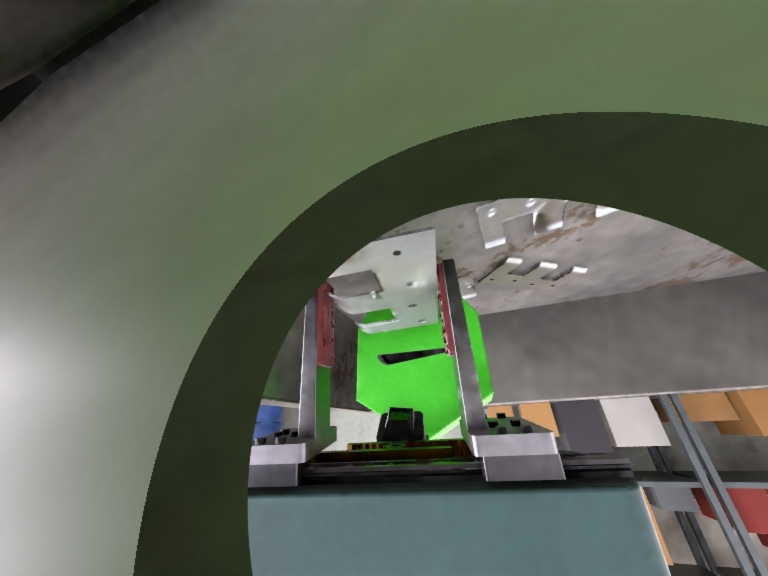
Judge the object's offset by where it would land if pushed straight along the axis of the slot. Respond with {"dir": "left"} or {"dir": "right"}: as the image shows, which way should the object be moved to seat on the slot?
{"dir": "right"}
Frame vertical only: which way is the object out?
Toward the top
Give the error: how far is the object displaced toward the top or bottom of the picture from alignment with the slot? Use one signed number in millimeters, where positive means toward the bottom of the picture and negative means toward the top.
-13.7 mm
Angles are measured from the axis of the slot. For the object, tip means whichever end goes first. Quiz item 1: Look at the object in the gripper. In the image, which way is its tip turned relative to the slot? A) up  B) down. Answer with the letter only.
A
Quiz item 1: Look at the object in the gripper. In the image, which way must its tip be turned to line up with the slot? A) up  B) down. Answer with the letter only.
B
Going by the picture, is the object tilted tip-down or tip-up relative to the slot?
tip-up
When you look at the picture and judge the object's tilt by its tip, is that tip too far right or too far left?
The tip is too far left.
